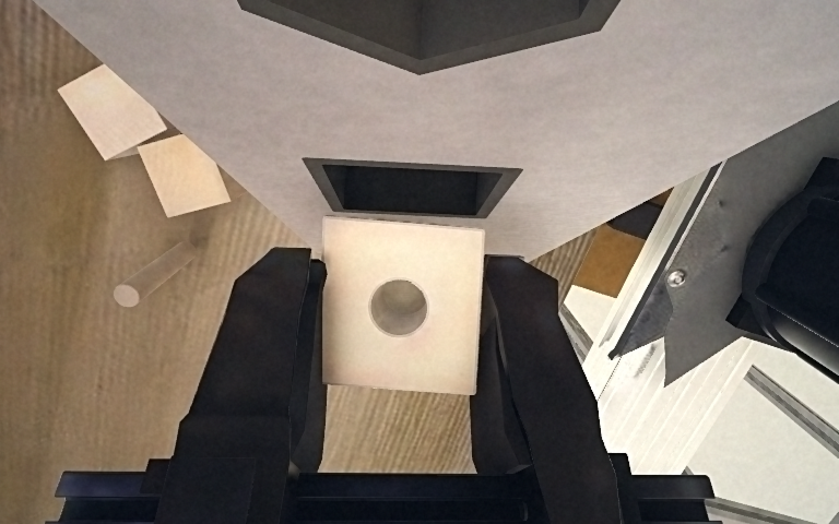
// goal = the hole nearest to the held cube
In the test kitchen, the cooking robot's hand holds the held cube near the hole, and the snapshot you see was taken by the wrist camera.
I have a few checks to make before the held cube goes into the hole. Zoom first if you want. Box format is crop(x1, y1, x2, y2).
crop(280, 80, 630, 430)
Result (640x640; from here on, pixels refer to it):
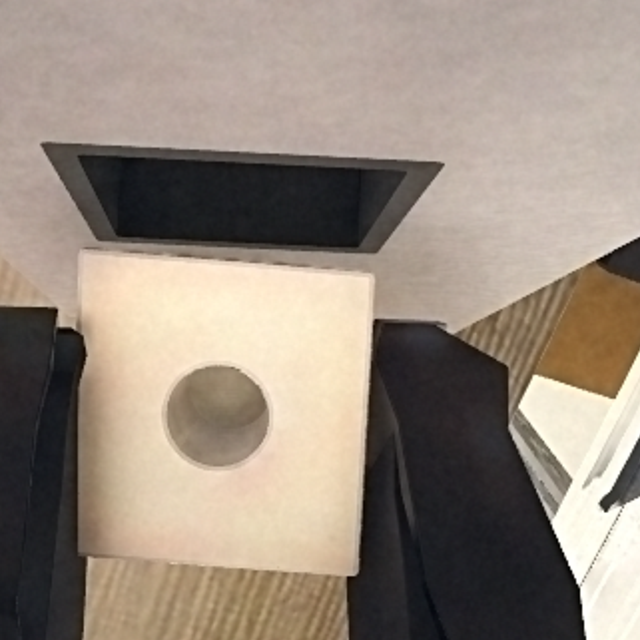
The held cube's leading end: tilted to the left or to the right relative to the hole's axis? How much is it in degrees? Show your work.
Leading end at (235, 256)
30 mm back along its center line: (220, 519)
If it were straight, that would be at (223, 532)
The difference has a component of 4.2 px to the left
At about 9.09 px/mm, that's 4.2 / 9.09 = 0.5 mm
Its back end leans asin(0.5 / 30) = 1° that way, so its leading end points to the right
So: 1° right
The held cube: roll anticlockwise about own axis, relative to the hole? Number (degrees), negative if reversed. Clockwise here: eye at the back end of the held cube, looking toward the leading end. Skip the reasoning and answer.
4
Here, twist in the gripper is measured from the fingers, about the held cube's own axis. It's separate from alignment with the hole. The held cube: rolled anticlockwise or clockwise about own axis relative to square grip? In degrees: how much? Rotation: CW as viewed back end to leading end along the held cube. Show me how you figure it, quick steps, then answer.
Across its leading end, its midline runs from (108, 248) to (364, 264)
Square in the fingers, that would run from (106, 248) to (362, 264)
So it's rolled about 6° anticlockwise
So: 6° anticlockwise
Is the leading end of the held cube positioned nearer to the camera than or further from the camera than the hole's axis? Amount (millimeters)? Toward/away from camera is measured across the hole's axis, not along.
0.2 mm nearer
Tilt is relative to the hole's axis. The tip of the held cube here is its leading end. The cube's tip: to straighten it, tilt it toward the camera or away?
Away, by 13°.
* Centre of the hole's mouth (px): (240, 209)
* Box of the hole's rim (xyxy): [76, 154, 408, 248]
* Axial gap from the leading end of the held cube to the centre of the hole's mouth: 5.5 mm
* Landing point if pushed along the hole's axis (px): (238, 208)
